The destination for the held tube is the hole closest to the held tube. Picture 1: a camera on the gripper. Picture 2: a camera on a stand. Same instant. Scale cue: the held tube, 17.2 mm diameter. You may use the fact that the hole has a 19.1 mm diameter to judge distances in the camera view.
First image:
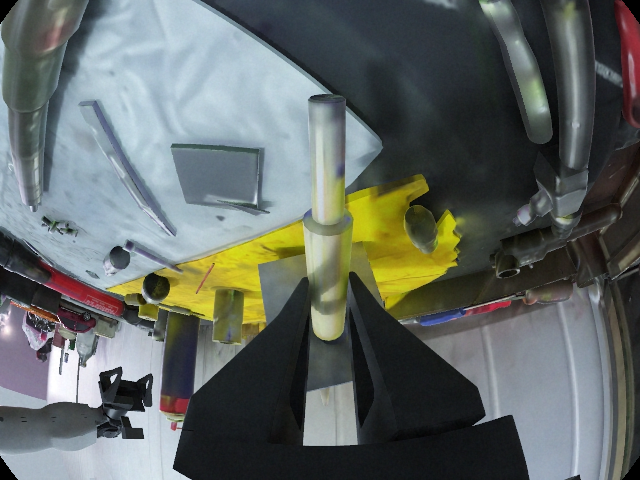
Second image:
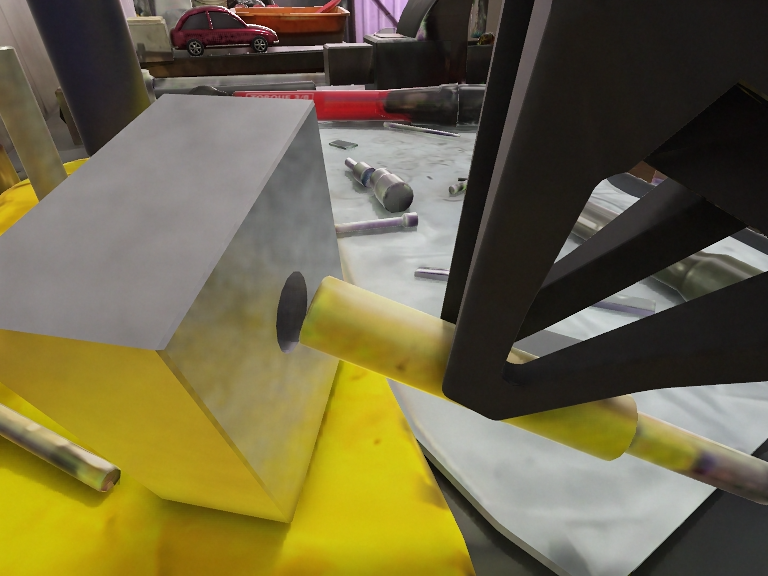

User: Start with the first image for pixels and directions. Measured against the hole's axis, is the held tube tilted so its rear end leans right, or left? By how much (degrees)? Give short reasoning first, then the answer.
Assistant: Leading end at (328, 327)
50 mm back along its center line: (328, 269)
If it were straight, that would be at (326, 305)
The difference has a component of 2.3 px right
At about 2.54 px/mm, that's 2.3 / 2.54 = 0.9 mm
Its rear end leans asin(0.9 / 50) = 1° that way, so its leading end points left
Final answer: Right, 1°

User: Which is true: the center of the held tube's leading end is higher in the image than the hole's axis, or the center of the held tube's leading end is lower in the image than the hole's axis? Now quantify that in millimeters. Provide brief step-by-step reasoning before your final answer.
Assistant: Leading end at (328, 327), hole at (332, 328)
Gap along the axis ≈ 4.0 mm
Pushed straight in, it lands at (328, 328)
Its miss has a component of 0.1 px up in the image
Scale that way ≈ 1.7 px/mm
Offset = 0.1 / 1.7 = 0.1 mm
Final answer: Higher, 0.1 mm

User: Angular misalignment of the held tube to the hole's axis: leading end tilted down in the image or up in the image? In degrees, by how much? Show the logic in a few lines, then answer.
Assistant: Leading end at (328, 327)
50 mm back along its center line: (328, 269)
If it were straight, that would be at (326, 305)
The difference has a component of 37.2 px up in the image
At about 2.4 px/mm, that's 37.2 / 2.4 = 15.5 mm
Its rear end leans asin(15.5 / 50) = 18° that way, so its leading end points down in the image
Final answer: Down, 18°

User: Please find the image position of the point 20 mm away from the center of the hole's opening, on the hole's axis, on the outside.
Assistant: (332, 321)

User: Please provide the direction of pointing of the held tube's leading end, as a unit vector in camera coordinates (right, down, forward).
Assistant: [0.02, 0.73, 0.69]

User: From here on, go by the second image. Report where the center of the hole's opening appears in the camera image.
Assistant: (293, 312)

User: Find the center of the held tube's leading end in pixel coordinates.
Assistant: (312, 308)

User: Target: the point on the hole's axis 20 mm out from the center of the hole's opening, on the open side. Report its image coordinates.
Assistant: (377, 322)

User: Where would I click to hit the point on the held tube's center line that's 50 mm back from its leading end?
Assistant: (509, 384)

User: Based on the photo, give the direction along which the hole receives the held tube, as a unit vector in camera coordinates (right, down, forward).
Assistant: [-0.98, -0.10, 0.15]

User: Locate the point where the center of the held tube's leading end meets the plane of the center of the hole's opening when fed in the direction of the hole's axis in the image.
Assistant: (296, 306)
